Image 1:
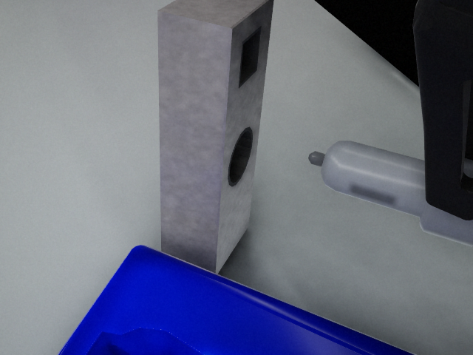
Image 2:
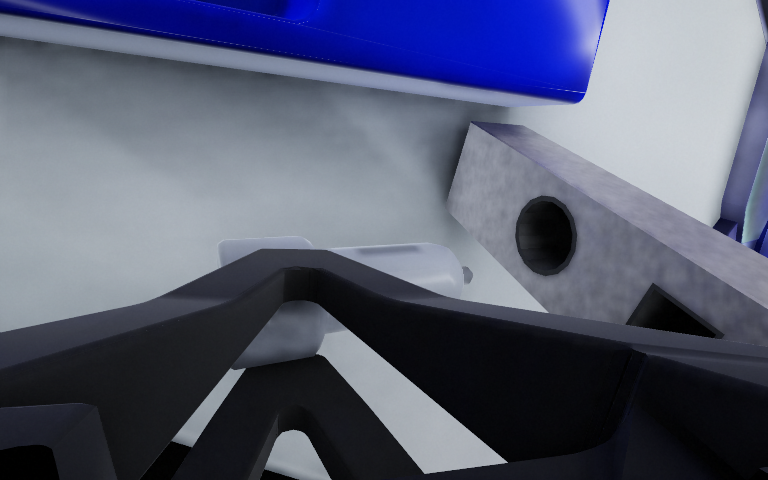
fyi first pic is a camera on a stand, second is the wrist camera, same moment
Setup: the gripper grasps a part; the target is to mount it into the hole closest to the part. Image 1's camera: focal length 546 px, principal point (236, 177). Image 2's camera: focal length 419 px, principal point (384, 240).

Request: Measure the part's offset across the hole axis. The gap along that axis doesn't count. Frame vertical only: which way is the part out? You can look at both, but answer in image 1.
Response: Toward the top

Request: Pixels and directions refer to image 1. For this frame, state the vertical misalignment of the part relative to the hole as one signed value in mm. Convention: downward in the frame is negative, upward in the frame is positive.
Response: +7.2 mm

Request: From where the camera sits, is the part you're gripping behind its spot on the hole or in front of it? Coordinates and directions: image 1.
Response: Behind
